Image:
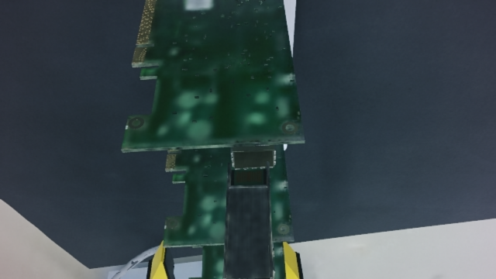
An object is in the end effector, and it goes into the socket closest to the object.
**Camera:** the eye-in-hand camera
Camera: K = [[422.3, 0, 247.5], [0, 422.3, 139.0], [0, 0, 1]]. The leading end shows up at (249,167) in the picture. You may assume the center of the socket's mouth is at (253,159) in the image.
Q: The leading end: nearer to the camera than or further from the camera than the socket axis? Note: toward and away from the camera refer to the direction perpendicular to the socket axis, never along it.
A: Nearer
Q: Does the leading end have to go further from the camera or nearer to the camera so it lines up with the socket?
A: Further
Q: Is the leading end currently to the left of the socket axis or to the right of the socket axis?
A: Left
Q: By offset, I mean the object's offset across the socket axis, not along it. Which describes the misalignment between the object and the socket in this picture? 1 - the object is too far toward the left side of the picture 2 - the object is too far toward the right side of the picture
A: 1
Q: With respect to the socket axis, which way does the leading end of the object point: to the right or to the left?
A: Right
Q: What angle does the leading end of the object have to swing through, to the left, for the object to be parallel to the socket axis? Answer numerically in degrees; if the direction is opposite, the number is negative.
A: 2
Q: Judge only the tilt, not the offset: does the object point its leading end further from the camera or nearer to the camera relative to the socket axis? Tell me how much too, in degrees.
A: Further, 1°
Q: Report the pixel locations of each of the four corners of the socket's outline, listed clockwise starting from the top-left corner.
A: (232,151), (273,149), (273,166), (234,168)
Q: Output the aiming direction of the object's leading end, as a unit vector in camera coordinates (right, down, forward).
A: [0.00, -0.76, 0.65]
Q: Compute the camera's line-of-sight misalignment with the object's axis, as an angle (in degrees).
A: 53°
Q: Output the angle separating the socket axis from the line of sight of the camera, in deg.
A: 53°
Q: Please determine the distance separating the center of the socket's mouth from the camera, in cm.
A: 14.9 cm
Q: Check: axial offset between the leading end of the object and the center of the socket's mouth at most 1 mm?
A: No
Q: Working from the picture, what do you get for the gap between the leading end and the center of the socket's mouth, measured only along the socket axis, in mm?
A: 6.8 mm
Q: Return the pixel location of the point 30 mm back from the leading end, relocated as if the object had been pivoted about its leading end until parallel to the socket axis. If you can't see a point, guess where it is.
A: (252,252)
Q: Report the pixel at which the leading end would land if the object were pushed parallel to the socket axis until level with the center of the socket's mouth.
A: (248,151)
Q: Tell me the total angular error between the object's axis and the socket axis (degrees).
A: 2°
